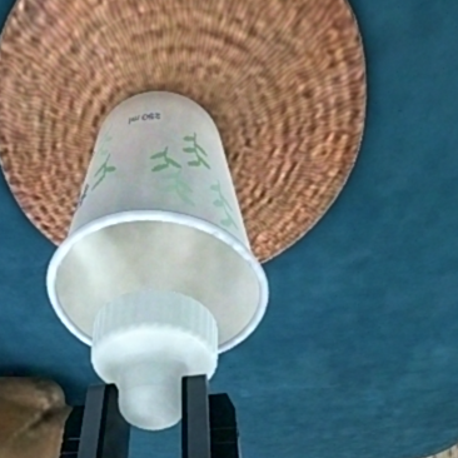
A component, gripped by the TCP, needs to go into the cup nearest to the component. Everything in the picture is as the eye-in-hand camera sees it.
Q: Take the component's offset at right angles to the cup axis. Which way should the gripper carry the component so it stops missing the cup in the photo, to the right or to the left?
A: It should carry it to the right.
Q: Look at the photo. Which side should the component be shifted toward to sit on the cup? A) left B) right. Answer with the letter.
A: B
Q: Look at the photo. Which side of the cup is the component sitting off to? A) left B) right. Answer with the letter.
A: A
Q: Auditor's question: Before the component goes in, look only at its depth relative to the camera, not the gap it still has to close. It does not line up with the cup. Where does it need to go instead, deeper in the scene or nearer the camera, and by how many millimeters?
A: Deeper in the scene, 2.9 mm
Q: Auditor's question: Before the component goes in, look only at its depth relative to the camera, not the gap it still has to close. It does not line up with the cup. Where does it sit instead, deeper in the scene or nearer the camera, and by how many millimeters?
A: Nearer the camera, 2.9 mm
